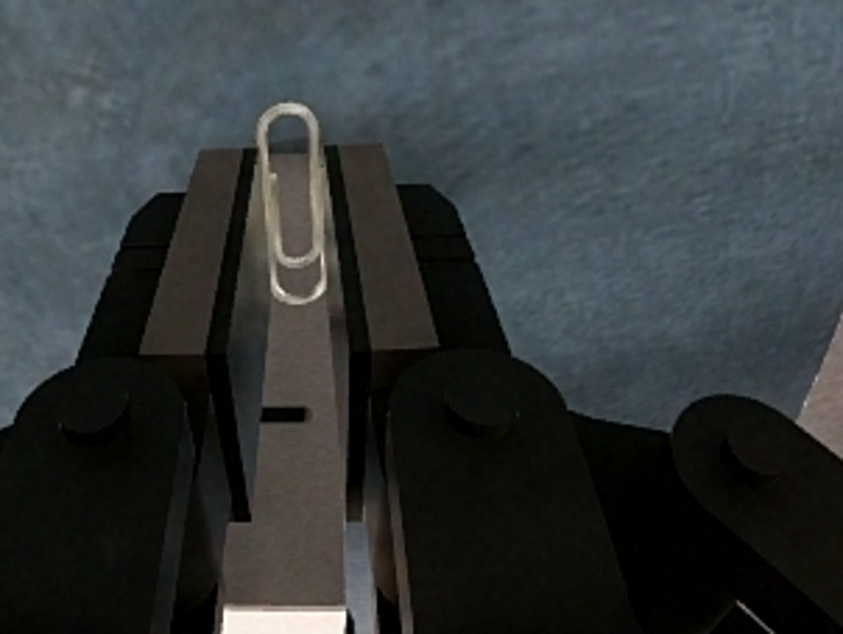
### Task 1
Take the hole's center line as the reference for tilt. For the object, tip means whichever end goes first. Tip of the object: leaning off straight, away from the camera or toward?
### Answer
Toward
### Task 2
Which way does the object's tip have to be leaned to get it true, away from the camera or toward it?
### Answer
Away
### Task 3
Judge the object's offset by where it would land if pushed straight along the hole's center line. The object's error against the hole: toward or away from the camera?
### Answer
Toward
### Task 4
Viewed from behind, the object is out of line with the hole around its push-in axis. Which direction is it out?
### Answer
Counterclockwise
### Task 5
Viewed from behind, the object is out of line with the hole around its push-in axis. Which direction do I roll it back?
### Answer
Clockwise
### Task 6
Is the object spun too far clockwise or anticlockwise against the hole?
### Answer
anticlockwise
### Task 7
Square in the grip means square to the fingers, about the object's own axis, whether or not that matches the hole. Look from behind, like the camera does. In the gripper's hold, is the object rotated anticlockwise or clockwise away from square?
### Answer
It's rotated anticlockwise by 10 degrees.
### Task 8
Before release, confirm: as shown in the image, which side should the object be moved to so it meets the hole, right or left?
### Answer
Left
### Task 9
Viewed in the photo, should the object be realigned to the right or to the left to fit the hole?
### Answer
Left
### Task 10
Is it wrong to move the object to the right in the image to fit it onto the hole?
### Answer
Yes
